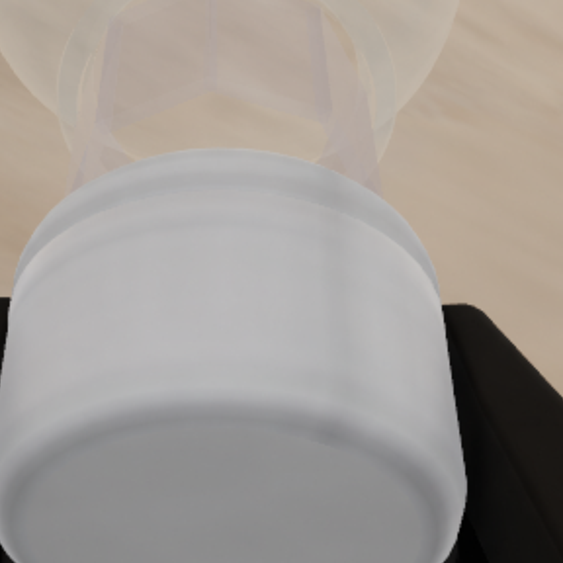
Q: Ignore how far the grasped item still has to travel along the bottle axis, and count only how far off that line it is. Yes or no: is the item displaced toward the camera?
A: Yes
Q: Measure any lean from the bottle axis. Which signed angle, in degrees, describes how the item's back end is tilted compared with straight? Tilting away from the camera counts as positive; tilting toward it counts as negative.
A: +11°
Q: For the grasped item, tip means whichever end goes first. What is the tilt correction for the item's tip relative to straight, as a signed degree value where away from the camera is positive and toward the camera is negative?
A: +11°
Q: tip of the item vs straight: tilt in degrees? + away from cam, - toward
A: -11°
